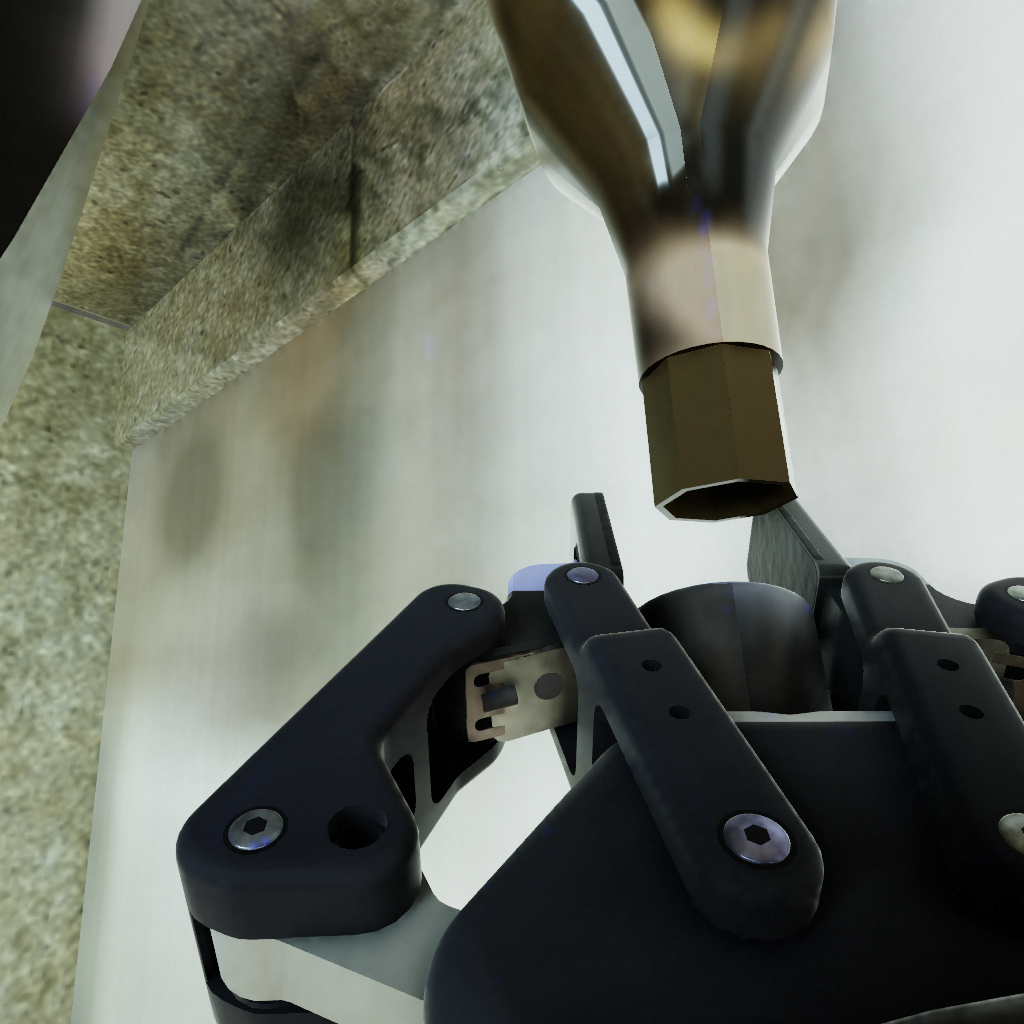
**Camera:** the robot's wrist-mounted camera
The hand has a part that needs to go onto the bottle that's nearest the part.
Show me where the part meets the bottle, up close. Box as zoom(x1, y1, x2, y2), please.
zoom(520, 390, 930, 800)
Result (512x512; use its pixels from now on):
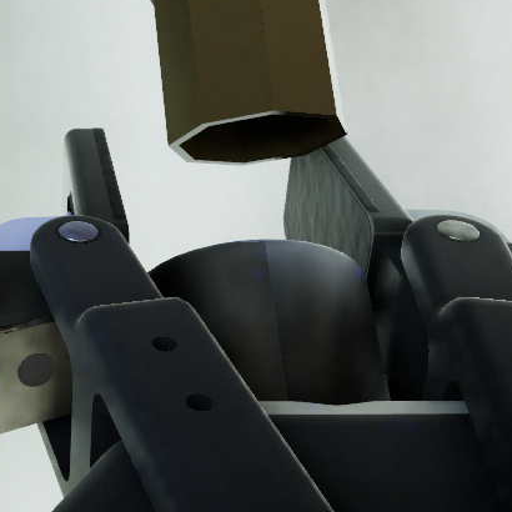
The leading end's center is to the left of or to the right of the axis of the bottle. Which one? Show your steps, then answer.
Leading end at (245, 283), bottle at (257, 140)
Gap along the axis ≈ 21.2 mm
Pushed straight on, it lands at (227, 136)
Its miss has a component of 28.6 px left
Scale that way ≈ 7.13 px/mm
Offset = 28.6 / 7.13 = 4.0 mm
Answer: left
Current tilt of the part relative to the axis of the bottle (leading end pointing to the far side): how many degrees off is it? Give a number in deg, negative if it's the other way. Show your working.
If it were straight, the part would be seen about 81° from end-on
It's seen about 67° from end-on
Its rear end leans 81 - 67 = 14° to the near side, so its leading end points to the far side
Answer: 14
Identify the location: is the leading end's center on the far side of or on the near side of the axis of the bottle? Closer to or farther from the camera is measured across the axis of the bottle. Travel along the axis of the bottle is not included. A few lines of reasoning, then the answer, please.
Leading end at (245, 283), bottle at (257, 140)
Gap along the axis ≈ 21.2 mm
Pushed straight on, it lands at (227, 136)
Its miss has a component of 8.0 px to the near side
Scale that way ≈ 2.05 px/mm
Offset = 8.0 / 2.05 = 3.9 mm
Answer: near side
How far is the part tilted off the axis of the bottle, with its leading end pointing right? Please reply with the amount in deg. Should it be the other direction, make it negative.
-1
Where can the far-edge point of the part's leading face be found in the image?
(252, 322)
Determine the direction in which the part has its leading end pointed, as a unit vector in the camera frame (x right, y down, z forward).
[0.01, -0.86, 0.51]
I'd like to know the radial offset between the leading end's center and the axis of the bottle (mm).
5.6
